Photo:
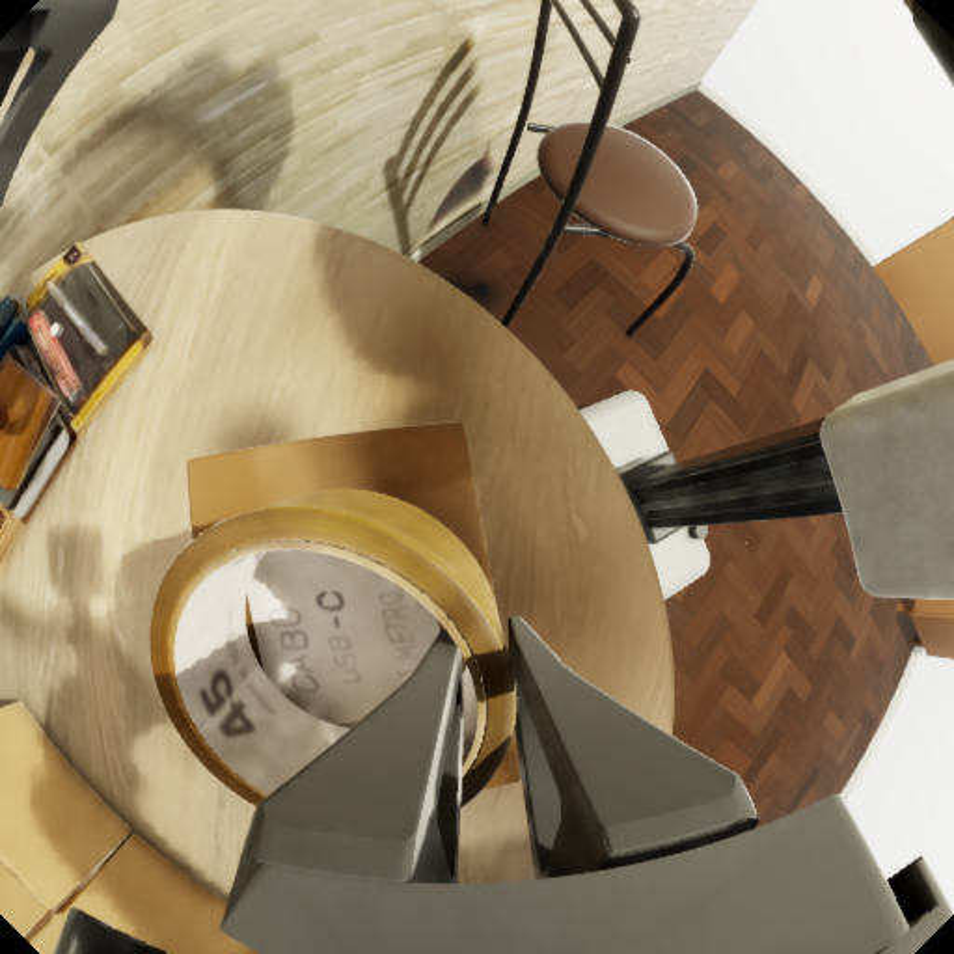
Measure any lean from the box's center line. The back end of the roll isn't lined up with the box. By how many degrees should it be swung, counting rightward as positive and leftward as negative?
+7°
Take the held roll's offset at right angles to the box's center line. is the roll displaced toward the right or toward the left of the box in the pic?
toward the right
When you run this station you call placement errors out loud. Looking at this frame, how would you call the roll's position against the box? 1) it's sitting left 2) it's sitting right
2
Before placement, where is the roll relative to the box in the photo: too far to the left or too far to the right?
It's too far to the right.
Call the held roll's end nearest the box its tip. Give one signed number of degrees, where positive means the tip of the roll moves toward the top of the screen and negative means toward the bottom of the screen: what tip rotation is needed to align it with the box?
-11
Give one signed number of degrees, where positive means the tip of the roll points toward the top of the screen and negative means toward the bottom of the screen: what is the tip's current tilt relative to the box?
11
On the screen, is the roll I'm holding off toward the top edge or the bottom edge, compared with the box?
top
